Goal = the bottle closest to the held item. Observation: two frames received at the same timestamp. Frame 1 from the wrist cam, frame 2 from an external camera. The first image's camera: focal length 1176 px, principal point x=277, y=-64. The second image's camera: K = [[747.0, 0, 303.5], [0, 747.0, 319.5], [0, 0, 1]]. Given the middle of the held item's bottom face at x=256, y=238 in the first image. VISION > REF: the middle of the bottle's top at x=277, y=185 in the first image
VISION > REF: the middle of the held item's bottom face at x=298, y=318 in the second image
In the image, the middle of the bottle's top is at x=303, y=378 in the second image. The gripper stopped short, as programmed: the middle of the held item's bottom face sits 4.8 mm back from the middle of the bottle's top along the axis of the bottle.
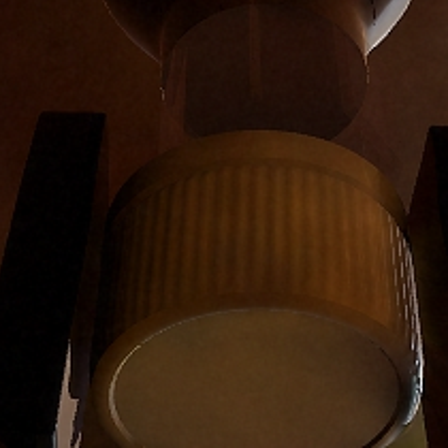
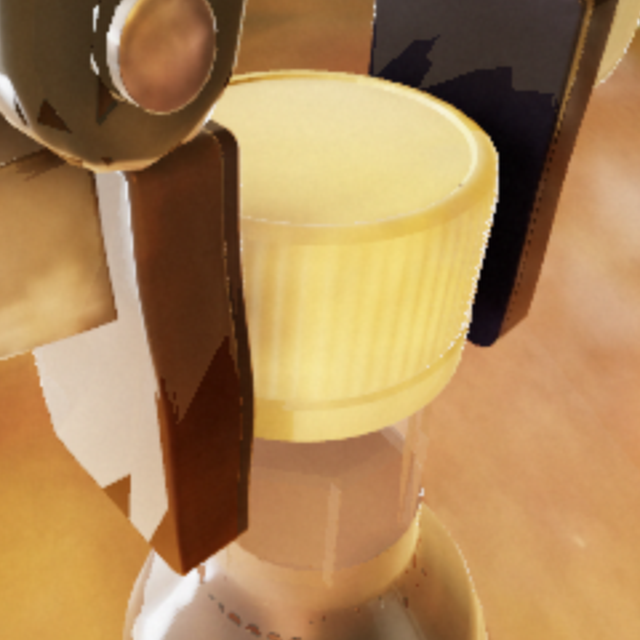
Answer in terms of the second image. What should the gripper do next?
Shift the held item 4 mm toward the camera. Then push it straight on.

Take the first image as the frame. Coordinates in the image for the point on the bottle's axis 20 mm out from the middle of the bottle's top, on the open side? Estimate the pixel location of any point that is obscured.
x=286, y=338

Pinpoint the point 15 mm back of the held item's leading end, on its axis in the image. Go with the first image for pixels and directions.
x=257, y=359

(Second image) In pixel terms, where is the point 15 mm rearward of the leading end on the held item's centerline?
x=302, y=187

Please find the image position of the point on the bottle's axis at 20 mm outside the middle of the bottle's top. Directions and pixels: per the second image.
x=309, y=212

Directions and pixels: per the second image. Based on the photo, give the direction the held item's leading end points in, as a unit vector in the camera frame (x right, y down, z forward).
[-0.02, 0.77, 0.63]

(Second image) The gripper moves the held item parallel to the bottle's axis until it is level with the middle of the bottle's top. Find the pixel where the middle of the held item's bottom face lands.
x=297, y=352

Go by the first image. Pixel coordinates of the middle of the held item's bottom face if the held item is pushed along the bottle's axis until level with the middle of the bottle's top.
x=255, y=205
